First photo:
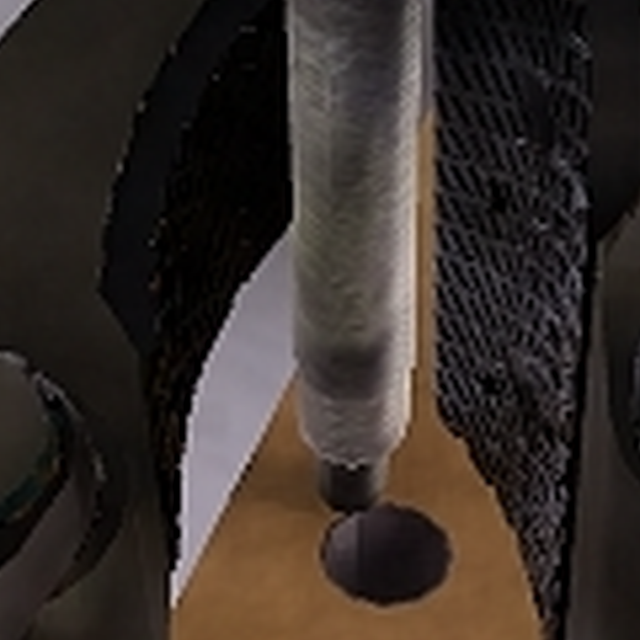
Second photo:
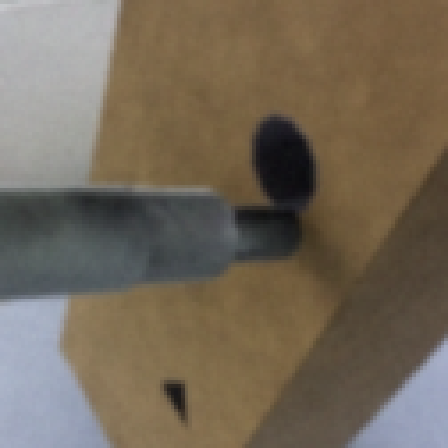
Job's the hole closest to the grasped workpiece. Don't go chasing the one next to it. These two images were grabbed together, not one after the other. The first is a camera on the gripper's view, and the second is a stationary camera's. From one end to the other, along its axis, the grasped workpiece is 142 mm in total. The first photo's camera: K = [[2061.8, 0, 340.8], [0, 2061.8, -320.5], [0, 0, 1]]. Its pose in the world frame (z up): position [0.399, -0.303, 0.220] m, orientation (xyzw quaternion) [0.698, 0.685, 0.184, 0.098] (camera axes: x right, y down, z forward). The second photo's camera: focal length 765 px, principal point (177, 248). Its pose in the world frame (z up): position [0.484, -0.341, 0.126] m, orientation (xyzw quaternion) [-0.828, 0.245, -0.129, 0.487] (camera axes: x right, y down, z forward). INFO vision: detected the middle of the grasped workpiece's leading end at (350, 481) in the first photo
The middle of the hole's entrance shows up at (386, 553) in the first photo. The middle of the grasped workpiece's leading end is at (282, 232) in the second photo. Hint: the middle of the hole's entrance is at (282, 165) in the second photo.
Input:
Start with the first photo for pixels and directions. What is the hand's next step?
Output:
Swing the grasped workpiece's rear end 17 degrees farther from the camera, pivoting on its leading end. Move the grasped workpiece 3.1 mm right and 6.4 mm closer to the camera. Then guide it straight in.
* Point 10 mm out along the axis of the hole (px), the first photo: (388, 460)
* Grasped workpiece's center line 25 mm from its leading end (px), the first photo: (354, 314)
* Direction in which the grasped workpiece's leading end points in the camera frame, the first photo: [-0.01, 0.77, 0.64]
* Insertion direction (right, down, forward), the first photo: [-0.01, 0.92, 0.39]
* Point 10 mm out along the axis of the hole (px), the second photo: (205, 188)
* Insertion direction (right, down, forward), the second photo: [0.85, -0.28, 0.45]
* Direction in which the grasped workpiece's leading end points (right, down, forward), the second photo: [0.80, -0.03, 0.60]
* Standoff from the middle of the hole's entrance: 1.5 mm
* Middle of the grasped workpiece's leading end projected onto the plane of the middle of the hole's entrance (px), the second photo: (292, 229)
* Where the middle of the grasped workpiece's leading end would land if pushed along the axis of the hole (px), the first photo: (350, 494)
